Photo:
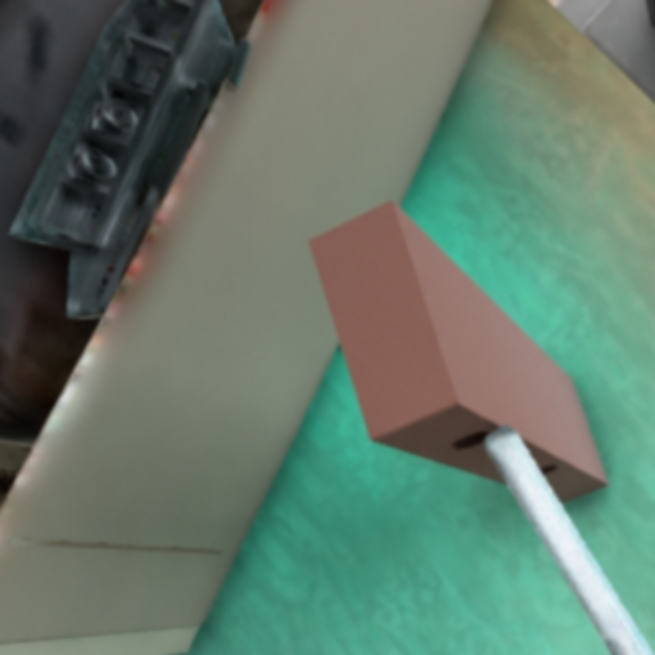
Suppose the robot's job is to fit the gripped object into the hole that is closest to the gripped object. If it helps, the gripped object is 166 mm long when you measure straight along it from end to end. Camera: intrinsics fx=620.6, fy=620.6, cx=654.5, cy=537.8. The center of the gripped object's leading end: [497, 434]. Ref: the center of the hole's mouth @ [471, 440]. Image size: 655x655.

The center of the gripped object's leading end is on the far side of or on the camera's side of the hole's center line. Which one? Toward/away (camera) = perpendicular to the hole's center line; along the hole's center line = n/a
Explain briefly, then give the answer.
Leading end at [497, 434], hole at [471, 440]
Gap along the axis ≈ 1.5 mm
Pushed straight in, it lands at [496, 429]
Its miss has a component of 4.2 px towards the camera
Scale that way ≈ 1.19 px/mm
Offset = 4.2 / 1.19 = 3.5 mm
Final answer: Camera's side
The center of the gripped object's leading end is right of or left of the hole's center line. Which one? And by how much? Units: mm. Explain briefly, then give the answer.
Leading end at [497, 434], hole at [471, 440]
Gap along the axis ≈ 1.5 mm
Pushed straight in, it lands at [496, 429]
Its miss has a component of 26.6 px right
Scale that way ≈ 3.54 px/mm
Offset = 26.6 / 3.54 = 7.5 mm
Final answer: 7.5 mm right
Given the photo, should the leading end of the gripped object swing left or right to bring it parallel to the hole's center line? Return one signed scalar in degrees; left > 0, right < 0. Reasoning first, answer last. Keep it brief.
Leading end at [497, 434]
50 mm back along its center line: [588, 582]
If it were straight, that would be at [553, 599]
The difference has a component of 38.7 px right
At about 3.63 px/mm, that's 38.7 / 3.63 = 10.7 mm
Its back end leans asin(10.7 / 50) = 12° that way, so its leading end points left
Final answer: -12
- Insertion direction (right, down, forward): [-0.33, -0.94, 0.10]
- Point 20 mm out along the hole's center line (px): [493, 504]
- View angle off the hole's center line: 71°
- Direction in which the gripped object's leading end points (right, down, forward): [-0.53, -0.84, 0.10]
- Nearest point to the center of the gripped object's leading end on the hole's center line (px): [473, 445]
